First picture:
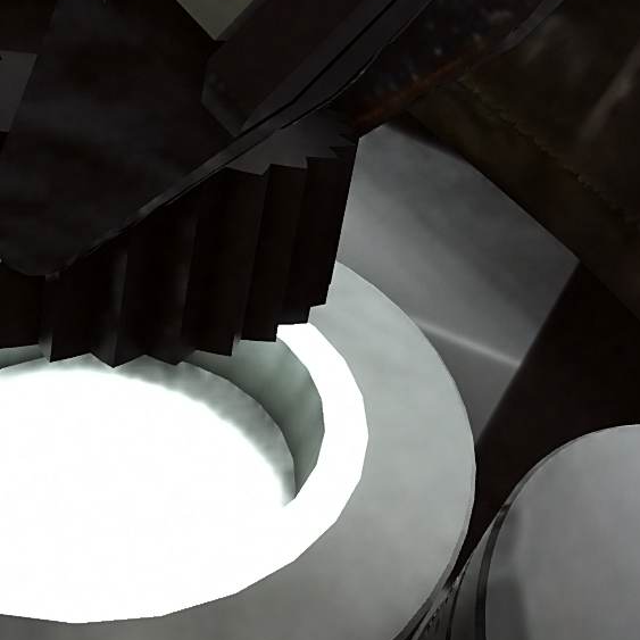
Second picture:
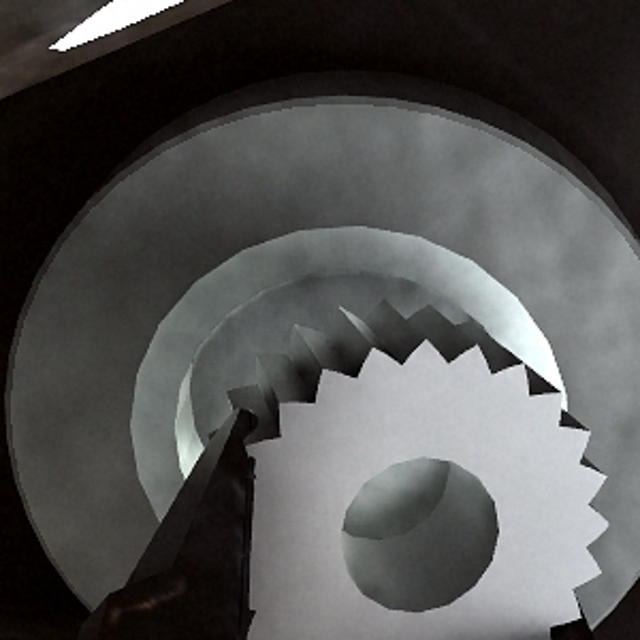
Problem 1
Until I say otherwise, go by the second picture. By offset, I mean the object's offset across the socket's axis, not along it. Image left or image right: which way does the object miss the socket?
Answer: Image right

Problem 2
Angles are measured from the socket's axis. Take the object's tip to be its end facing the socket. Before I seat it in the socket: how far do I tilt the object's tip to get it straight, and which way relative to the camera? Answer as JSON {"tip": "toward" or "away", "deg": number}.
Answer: {"tip": "toward", "deg": 9.3}

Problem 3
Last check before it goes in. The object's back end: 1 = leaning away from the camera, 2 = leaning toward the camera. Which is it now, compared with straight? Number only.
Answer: 2

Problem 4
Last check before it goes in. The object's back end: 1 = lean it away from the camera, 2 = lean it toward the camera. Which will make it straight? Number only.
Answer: 1

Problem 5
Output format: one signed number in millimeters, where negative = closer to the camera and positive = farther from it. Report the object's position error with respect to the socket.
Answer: -4.0

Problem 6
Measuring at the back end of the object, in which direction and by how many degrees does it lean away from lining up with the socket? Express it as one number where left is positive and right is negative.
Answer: -11.5°
